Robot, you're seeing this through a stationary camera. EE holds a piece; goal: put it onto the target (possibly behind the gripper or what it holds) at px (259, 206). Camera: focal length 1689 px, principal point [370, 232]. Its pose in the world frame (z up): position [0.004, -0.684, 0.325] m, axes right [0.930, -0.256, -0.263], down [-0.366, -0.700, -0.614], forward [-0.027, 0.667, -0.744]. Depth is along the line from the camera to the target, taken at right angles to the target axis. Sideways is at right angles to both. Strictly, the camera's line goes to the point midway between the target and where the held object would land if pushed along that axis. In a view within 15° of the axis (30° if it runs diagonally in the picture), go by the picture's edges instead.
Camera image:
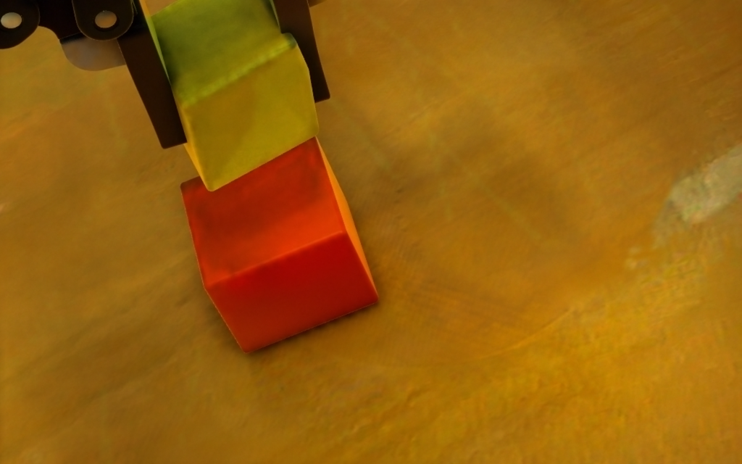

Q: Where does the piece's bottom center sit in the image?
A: [241, 122]
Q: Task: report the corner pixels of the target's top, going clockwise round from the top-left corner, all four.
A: [175, 182], [313, 127], [349, 231], [203, 289]
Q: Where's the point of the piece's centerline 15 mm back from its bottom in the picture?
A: [220, 78]
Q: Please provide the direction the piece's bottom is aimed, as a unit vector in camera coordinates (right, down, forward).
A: [0.27, 0.63, 0.73]
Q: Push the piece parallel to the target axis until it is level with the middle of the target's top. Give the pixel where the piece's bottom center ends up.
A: [271, 184]
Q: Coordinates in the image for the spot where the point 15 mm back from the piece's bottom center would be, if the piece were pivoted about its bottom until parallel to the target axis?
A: [220, 79]
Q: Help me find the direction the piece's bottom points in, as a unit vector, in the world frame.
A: [0.00, -0.02, -1.00]
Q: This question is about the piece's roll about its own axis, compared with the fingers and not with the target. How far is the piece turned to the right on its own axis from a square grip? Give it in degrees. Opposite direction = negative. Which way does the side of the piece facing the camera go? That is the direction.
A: +9.0
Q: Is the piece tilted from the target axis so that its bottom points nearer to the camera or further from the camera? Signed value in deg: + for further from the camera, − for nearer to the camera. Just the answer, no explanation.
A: -1.0
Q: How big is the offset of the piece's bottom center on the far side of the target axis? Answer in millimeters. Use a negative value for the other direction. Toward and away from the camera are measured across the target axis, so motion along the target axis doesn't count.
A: +4.9
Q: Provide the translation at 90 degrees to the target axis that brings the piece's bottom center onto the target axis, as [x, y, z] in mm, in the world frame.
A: [-4.4, -5.5, 0.0]
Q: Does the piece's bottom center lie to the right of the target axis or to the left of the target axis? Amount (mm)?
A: 5.0 mm right
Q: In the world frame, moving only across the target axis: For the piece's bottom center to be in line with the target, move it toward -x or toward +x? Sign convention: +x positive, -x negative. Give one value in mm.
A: -4.4
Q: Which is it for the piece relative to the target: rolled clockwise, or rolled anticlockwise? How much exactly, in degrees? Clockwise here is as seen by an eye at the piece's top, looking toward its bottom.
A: 8.9 deg anticlockwise
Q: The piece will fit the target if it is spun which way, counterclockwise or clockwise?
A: clockwise
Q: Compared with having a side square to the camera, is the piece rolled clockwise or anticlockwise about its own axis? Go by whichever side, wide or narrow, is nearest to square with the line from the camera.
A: Anticlockwise
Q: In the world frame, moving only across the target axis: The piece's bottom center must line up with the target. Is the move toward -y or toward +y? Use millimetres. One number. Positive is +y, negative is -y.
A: -5.5
